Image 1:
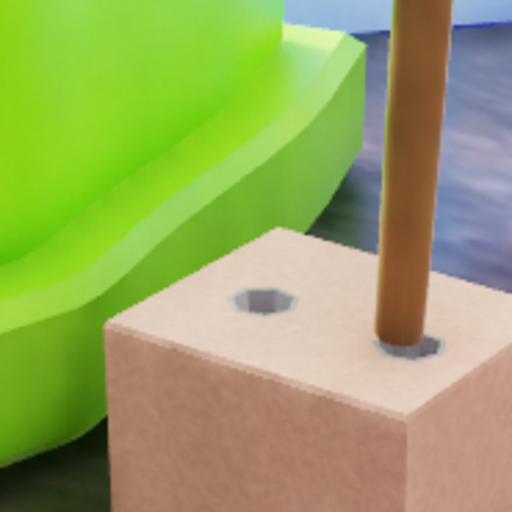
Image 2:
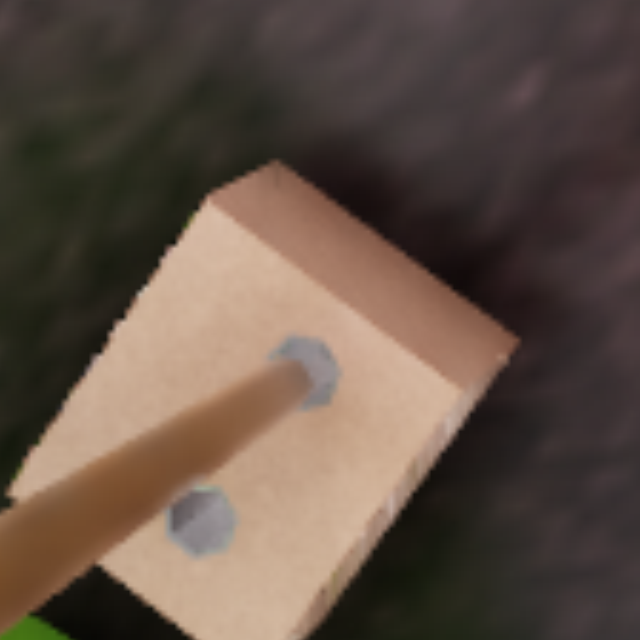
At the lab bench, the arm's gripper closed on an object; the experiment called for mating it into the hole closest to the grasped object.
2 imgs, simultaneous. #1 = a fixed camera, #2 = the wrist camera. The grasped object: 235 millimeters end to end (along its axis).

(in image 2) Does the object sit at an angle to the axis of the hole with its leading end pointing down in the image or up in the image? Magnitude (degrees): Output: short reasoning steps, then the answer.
Leading end at (286, 383)
50 mm back along its center line: (133, 482)
If it were straight, that would be at (110, 512)
The difference has a component of 31.1 px up in the image
At about 14.16 px/mm, that's 31.1 / 14.16 = 2.2 mm
Its back end leans asin(2.2 / 50) = 3° that way, so its leading end points down in the image
=> 3 degrees down
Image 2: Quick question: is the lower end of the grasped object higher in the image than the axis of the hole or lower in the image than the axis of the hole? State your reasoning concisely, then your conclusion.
Leading end at (286, 383), hole at (302, 373)
Gap along the axis ≈ 0.4 mm
Pushed straight in, it lands at (287, 382)
Its miss has a component of 10.0 px down in the image
Scale that way ≈ 12.0 px/mm
Offset = 10.0 / 12.0 = 0.8 mm
=> Lower
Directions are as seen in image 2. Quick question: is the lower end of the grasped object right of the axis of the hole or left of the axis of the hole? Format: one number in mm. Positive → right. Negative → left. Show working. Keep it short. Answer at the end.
Leading end at (286, 383), hole at (302, 373)
Gap along the axis ≈ 0.4 mm
Pushed straight in, it lands at (287, 382)
Its miss has a component of 15.6 px left
Scale that way ≈ 11.76 px/mm
Offset = 15.6 / 11.76 = 1.3 mm
=> -1.3
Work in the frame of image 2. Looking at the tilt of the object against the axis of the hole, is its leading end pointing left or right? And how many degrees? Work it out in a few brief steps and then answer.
Leading end at (286, 383)
50 mm back along its center line: (133, 482)
If it were straight, that would be at (110, 512)
The difference has a component of 22.8 px right
At about 13.71 px/mm, that's 22.8 / 13.71 = 1.7 mm
Its back end leans asin(1.7 / 50) = 2° that way, so its leading end points left
=> 2 degrees left
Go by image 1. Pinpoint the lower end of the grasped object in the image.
(399, 335)
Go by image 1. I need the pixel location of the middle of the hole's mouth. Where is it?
(409, 345)
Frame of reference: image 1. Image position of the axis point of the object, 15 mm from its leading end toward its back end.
(411, 178)
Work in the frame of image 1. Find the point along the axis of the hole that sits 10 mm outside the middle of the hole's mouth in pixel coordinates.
(412, 240)
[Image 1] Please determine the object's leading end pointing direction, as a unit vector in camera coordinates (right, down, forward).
[-0.13, 0.84, 0.53]
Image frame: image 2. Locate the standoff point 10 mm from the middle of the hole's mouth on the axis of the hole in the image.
(272, 395)
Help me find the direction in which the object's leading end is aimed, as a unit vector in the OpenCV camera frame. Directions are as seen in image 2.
[0.26, 0.00, 0.97]
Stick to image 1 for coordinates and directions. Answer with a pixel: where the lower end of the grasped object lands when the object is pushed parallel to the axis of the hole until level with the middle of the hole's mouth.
(399, 338)
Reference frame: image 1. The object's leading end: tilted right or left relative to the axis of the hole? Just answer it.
Left
